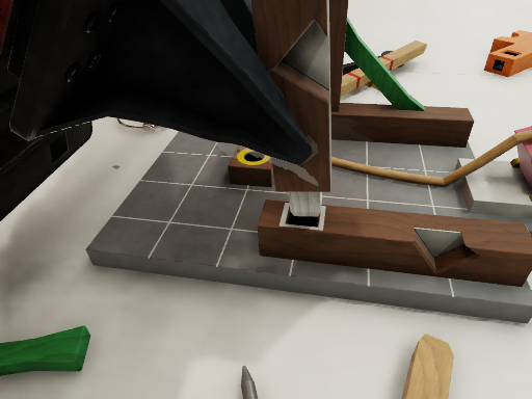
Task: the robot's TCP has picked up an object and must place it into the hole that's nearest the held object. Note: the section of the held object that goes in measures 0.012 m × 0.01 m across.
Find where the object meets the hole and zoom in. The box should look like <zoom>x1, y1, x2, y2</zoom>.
<zoom>250, 140, 360, 250</zoom>
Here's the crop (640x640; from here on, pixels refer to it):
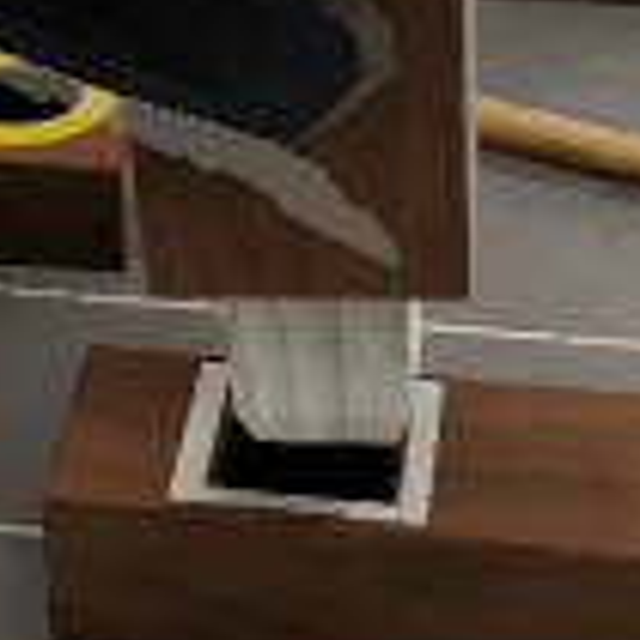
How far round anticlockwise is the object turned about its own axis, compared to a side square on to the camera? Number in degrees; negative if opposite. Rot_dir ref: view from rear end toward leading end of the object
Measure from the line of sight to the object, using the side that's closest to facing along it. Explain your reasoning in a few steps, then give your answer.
Across its leading end, its midline runs from (255, 406) to (408, 408)
Square to the camera, that would run from (255, 412) to (408, 402)
So it's rolled about 7° clockwise
So: -7
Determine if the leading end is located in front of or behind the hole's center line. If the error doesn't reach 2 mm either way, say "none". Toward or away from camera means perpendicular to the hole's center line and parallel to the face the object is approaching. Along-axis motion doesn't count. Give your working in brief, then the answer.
Leading end at (331, 407), hole at (309, 439)
Gap along the axis ≈ 6.0 mm
Pushed straight in, it lands at (329, 472)
Its miss has a component of 32.2 px toward the viewer
Scale that way ≈ 9.09 px/mm
Offset = 32.2 / 9.09 = 3.5 mm
So: in front
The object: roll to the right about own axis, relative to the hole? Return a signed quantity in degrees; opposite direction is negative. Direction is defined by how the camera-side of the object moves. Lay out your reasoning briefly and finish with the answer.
Across its leading end, its midline runs from (255, 406) to (408, 408)
Matched to the hole, that would run from (256, 404) to (408, 410)
So it's rolled about 2° to the right
So: 2
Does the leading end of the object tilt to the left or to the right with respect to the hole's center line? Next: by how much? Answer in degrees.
4° right
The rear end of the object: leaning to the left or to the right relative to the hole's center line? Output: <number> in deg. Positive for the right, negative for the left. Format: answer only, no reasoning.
-4
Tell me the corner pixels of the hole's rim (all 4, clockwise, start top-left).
(229, 382), (409, 398), (394, 500), (205, 481)
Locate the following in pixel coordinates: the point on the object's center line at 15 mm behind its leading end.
(319, 232)
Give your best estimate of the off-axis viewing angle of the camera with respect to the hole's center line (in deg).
49
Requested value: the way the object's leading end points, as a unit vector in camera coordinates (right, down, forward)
[0.12, 0.79, 0.61]
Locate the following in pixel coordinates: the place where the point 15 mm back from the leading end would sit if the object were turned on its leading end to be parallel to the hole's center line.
(337, 232)
